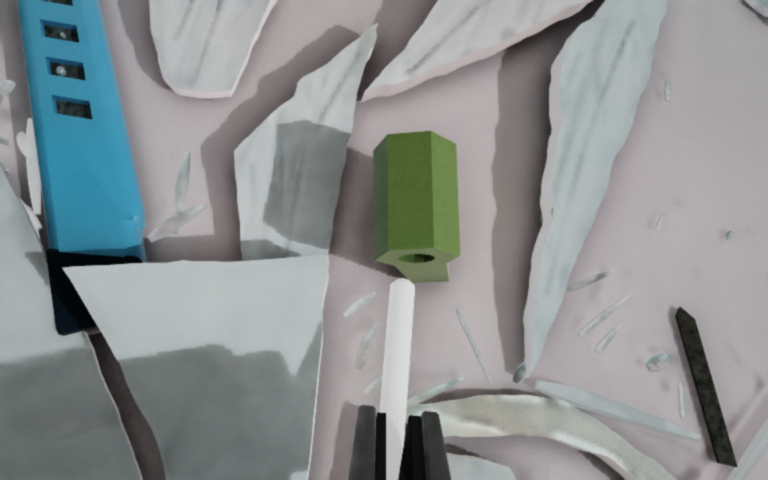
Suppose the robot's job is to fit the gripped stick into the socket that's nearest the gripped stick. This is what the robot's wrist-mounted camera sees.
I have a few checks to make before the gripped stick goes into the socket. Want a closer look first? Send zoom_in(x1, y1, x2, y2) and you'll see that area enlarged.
zoom_in(310, 230, 500, 420)
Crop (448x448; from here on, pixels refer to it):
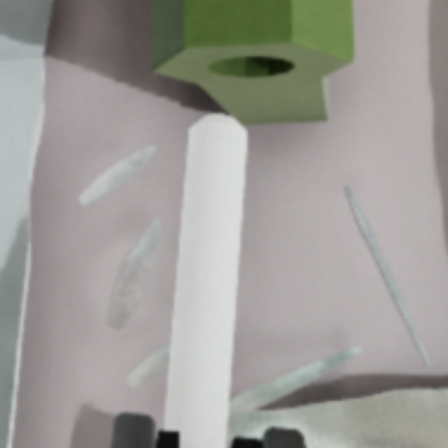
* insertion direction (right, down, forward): [-0.01, -0.96, 0.26]
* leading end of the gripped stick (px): [219, 119]
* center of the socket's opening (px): [251, 67]
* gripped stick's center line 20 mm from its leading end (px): [206, 282]
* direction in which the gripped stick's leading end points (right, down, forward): [0.08, -0.91, 0.40]
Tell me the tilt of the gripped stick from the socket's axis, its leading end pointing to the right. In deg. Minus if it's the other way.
5
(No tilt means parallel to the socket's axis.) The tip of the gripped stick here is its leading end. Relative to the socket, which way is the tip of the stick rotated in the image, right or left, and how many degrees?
Right, 5 degrees
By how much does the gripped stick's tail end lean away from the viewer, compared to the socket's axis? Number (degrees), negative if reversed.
-8
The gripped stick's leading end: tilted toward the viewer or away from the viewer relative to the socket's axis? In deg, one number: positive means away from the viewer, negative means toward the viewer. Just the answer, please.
8
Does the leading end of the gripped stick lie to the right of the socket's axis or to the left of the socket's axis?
left
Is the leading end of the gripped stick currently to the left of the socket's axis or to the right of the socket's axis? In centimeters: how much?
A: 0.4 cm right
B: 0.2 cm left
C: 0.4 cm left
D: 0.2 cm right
C
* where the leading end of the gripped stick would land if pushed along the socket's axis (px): [218, 62]
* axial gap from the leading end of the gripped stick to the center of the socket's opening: 0.7 cm
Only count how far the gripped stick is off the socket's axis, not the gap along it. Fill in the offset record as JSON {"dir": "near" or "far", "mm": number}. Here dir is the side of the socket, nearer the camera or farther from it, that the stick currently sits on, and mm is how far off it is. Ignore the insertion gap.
{"dir": "near", "mm": 3}
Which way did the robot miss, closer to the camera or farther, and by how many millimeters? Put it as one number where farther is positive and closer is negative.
-3 mm
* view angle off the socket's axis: 76°
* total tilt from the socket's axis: 10°
